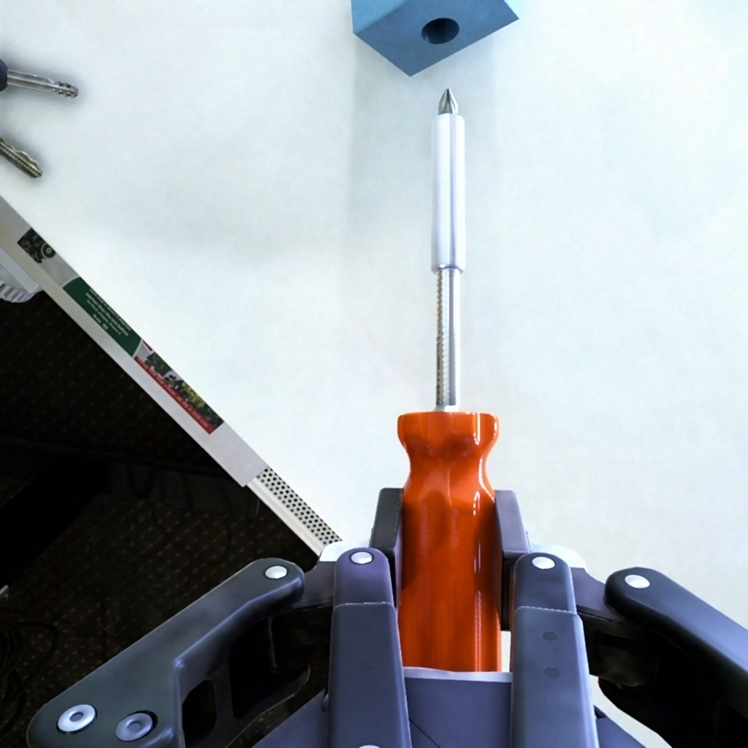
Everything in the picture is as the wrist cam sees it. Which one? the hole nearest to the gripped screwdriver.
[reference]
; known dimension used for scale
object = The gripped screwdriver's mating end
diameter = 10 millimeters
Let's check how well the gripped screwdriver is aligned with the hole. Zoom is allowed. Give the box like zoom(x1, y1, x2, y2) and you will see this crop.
zoom(340, 0, 590, 250)
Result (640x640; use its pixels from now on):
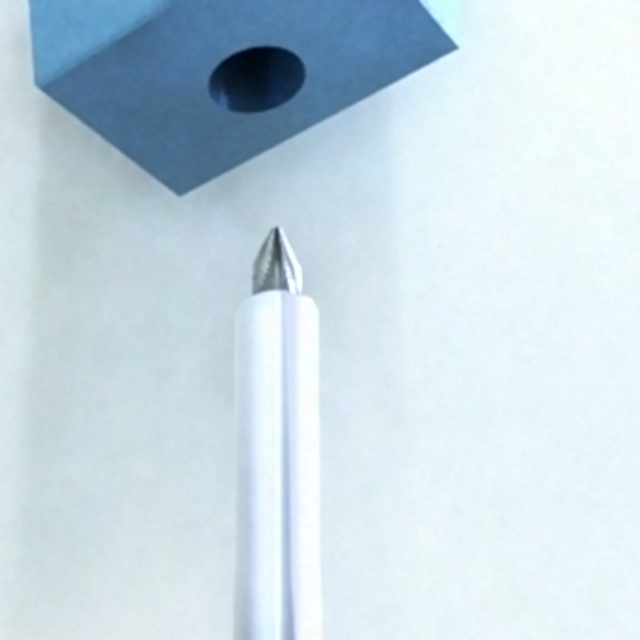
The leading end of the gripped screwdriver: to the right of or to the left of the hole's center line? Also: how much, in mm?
Right, 0.7 mm
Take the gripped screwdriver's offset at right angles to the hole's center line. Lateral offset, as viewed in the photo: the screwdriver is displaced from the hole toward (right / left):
Right
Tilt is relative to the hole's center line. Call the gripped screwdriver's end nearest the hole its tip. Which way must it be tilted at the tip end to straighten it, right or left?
left
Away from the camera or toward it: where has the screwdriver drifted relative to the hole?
Toward it
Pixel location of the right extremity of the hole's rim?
(305, 72)
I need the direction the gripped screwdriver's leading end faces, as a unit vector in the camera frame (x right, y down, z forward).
[0.02, -0.99, 0.15]
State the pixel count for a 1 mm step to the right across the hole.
8.0
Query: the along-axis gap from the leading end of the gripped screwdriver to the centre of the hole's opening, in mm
22.5 mm
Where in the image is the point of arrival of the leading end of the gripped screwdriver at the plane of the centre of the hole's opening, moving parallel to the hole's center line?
(261, 63)
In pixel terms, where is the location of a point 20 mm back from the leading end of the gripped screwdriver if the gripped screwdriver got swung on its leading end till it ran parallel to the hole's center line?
(290, 380)
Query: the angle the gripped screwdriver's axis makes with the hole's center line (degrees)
5°
